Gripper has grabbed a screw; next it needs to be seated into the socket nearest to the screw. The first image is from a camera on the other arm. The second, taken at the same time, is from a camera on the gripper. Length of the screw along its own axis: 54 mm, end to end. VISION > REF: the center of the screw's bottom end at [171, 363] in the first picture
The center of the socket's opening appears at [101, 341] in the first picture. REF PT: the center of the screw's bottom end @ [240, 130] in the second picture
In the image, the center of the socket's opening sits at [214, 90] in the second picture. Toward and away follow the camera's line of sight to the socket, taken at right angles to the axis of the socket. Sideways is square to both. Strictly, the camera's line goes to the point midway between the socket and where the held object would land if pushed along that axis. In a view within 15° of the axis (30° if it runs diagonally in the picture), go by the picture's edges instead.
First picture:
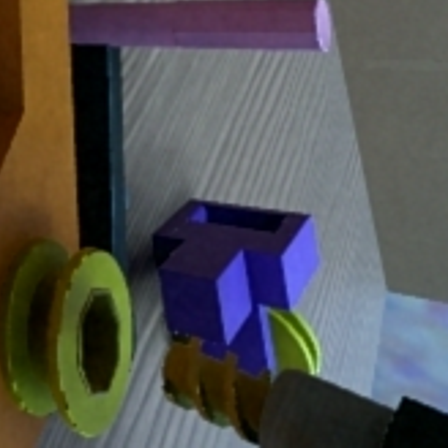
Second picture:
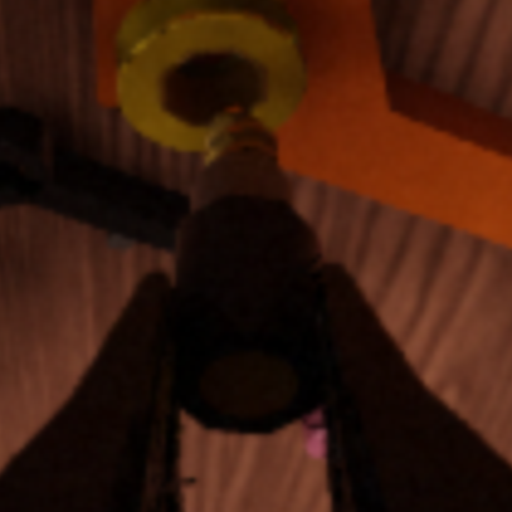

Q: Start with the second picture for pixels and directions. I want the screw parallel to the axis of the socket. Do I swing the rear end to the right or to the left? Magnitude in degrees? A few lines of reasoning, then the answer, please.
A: Leading end at [240, 130]
50 mm back along its center line: [248, 364]
If it were straight, that would be at [282, 395]
The difference has a component of 29.3 px to the left
At about 7.38 px/mm, that's 29.3 / 7.38 = 4.0 mm
Its rear end leans asin(4.0 / 50) = 5° that way, so its leading end points to the right
Answer: 5° right
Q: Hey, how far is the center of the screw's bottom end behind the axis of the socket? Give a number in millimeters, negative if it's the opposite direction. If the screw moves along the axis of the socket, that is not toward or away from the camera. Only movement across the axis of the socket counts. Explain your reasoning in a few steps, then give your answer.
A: The second picture: leading end at [240, 130], socket at [214, 90]
The first picture: leading end at [171, 363], socket at [101, 341]
Let g be the gap along the axis, d the offset away from the second picture's camera, and s the offset to the right in the second picture
s ≈ 3.5 mm
In the second picture it looks 7.3 mm out along the axis: 0.71 g + 0.7 d - 0.01 s = 7.3
In the first picture it looks 0.1 mm across the axis (down is positive): -0.84 d - 0.54 s = 0.1
Solving: g = 12.7 mm, d = -2.4 mm
Answer: -2.4
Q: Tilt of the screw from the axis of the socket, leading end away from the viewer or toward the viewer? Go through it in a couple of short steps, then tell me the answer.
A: If it were straight, the screw would be seen about 47° from end-on
It's seen about 39° from end-on
Its rear end leans 47 - 39 = 8° toward the viewer, so its leading end points away from the viewer
Answer: Away
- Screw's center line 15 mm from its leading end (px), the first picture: [280, 415]
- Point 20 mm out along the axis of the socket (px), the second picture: [226, 175]
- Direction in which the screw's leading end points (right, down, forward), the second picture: [-0.02, -0.58, 0.82]
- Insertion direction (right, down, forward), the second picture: [-0.11, -0.69, 0.72]
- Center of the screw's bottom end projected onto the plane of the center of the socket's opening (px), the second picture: [232, 78]
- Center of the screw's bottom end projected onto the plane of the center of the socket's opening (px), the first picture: [92, 339]
